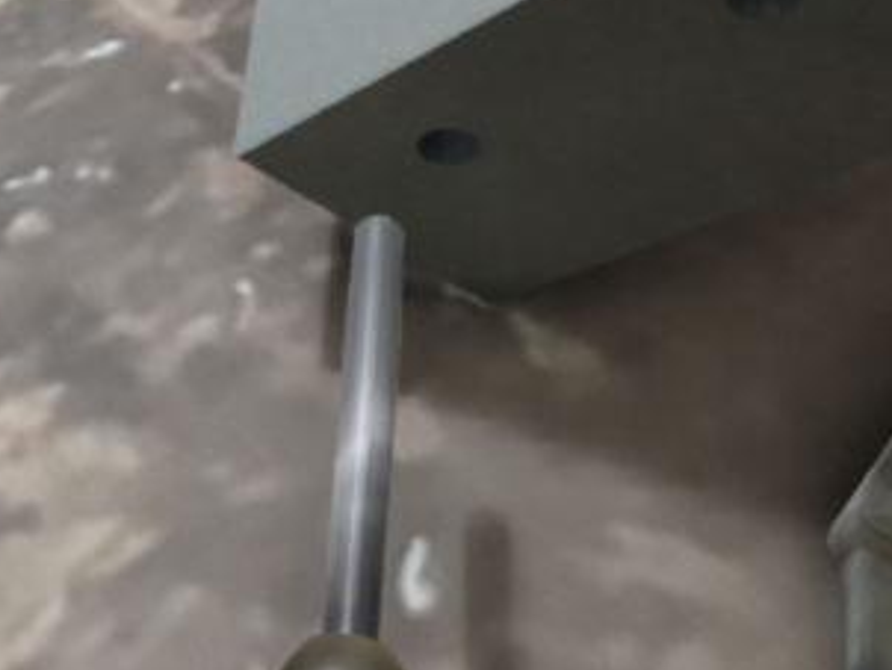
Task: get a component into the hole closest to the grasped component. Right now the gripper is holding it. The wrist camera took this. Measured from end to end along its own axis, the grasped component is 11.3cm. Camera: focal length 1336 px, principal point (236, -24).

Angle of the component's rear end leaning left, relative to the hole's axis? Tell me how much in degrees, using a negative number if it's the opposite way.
-0.4
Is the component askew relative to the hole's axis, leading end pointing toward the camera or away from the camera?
Away
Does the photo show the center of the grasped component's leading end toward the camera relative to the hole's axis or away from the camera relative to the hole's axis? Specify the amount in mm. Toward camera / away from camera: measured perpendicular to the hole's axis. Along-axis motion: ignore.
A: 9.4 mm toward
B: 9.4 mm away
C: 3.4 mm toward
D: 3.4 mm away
C
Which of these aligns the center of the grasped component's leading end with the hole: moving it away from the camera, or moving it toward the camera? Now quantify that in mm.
3.4 mm away
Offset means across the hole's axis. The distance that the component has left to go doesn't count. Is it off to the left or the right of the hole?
left
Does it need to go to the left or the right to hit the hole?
right
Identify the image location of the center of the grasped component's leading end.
(379, 224)
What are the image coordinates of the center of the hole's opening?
(449, 147)
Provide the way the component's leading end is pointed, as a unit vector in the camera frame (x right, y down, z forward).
[0.12, -0.70, 0.71]
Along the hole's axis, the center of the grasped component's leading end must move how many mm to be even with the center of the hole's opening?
11.4 mm
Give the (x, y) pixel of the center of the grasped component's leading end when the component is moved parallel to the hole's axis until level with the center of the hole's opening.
(386, 123)
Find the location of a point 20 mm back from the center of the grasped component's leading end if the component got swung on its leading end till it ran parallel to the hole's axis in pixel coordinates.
(365, 433)
